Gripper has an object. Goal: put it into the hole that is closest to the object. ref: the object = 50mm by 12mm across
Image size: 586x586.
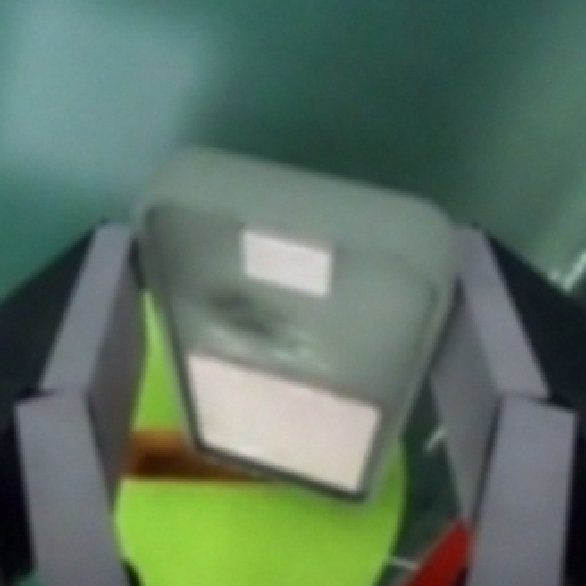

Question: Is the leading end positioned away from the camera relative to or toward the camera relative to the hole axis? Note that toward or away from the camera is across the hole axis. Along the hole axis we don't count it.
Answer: Toward
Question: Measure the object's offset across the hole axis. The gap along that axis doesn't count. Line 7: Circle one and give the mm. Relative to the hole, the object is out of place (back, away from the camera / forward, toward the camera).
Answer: Forward, toward the camera, 3.9 mm
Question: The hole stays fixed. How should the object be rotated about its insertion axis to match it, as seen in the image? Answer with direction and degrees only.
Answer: counterclockwise 15.8 degrees
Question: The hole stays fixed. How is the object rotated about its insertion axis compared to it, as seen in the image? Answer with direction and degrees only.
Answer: clockwise 15.8 degrees
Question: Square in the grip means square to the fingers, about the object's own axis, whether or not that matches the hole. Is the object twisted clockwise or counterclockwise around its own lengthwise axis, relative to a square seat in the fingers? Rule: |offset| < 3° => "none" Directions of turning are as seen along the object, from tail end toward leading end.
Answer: Clockwise
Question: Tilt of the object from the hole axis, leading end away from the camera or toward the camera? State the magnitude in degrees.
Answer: 0.2° toward
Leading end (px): (283, 462)
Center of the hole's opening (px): (218, 456)
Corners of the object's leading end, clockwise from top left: (217, 419), (365, 466), (355, 508), (202, 458)
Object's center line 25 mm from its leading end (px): (285, 426)
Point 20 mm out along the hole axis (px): (214, 429)
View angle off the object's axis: 19.0°
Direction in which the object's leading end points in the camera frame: [0.02, 0.60, 0.80]
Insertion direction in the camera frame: [0.02, 0.59, 0.80]
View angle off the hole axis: 19.4°
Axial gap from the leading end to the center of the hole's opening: 4.6 mm
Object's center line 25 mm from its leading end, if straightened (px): (285, 426)
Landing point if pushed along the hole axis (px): (283, 468)
